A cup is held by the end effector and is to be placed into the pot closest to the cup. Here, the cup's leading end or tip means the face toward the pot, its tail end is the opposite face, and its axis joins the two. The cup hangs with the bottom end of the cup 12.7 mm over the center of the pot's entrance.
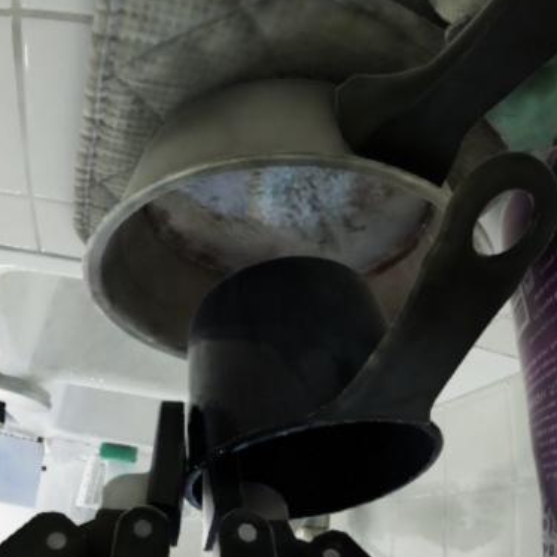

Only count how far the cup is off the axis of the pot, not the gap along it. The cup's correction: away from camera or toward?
Away from the camera.

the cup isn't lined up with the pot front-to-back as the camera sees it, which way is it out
forward, toward the camera

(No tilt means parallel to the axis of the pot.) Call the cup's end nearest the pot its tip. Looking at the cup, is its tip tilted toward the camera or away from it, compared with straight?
away

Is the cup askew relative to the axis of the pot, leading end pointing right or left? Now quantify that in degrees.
Left, 11°

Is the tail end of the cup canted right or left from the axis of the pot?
Right

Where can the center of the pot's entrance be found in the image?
[291, 307]

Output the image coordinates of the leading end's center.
[284, 325]

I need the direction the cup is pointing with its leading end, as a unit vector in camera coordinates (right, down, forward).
[-0.04, -0.77, 0.64]

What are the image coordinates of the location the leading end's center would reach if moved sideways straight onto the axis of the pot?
[291, 336]

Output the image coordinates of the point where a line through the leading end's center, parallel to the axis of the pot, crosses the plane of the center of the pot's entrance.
[284, 295]
